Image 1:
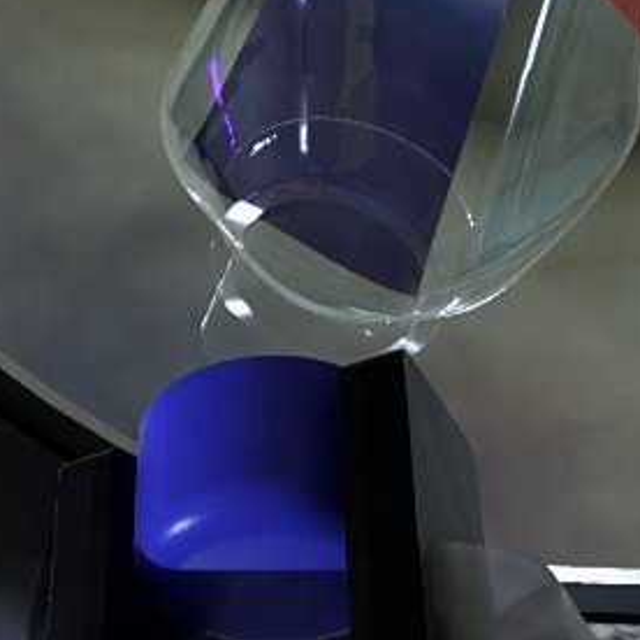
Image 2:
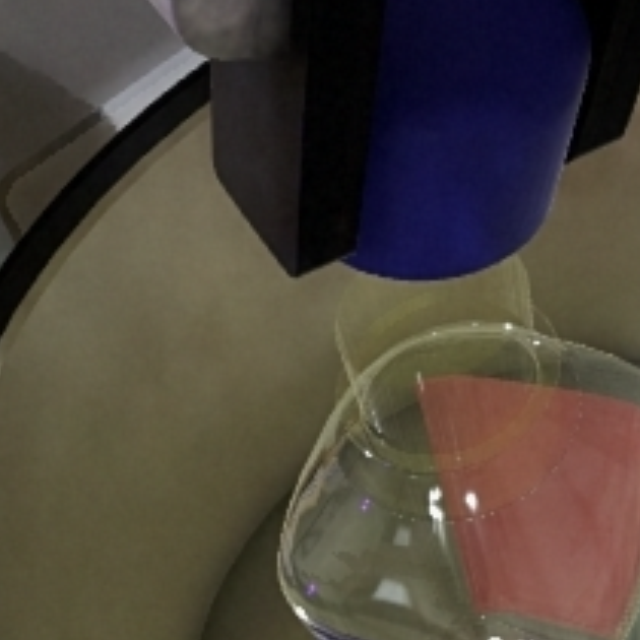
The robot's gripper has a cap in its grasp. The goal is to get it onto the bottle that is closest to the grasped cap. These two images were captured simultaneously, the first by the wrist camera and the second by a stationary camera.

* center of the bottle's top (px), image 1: x=297, y=359
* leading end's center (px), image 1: x=274, y=440
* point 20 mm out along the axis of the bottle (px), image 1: x=250, y=482
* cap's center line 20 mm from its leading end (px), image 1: x=274, y=589
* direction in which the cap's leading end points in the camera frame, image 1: [0.01, -0.79, 0.61]
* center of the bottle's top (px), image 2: x=428, y=306
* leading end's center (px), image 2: x=419, y=182
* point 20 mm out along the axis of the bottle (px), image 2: x=401, y=184
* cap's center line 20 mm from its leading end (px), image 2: x=444, y=15
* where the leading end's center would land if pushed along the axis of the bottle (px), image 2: x=439, y=280
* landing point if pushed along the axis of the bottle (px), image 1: x=311, y=341
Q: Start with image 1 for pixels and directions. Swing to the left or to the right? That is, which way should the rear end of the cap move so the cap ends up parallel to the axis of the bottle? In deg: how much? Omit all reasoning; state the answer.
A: left, 16 degrees
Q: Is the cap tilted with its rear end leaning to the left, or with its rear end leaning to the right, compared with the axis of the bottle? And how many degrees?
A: right, 16 degrees
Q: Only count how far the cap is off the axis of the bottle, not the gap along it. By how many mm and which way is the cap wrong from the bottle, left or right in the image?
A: 0.8 mm right
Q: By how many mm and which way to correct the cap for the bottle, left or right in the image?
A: 0.8 mm left
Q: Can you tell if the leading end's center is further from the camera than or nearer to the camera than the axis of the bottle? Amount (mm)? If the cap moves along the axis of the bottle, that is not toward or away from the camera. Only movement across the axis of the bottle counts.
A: nearer, 4.2 mm
